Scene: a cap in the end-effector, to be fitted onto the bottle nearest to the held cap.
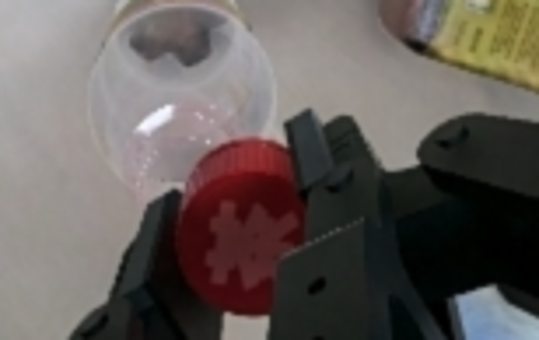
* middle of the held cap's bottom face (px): [252, 206]
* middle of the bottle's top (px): [190, 191]
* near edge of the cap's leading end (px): [240, 138]
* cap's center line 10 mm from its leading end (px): [252, 230]
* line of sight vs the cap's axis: 26°
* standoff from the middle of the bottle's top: 14.0 mm
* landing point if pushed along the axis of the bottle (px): [244, 177]
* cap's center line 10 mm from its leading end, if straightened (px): [258, 230]
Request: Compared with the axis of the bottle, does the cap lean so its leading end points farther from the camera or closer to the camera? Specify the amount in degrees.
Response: 1° farther
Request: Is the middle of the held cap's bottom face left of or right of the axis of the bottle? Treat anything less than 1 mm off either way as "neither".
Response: right
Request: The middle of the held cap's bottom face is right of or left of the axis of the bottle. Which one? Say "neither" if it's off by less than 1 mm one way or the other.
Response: right
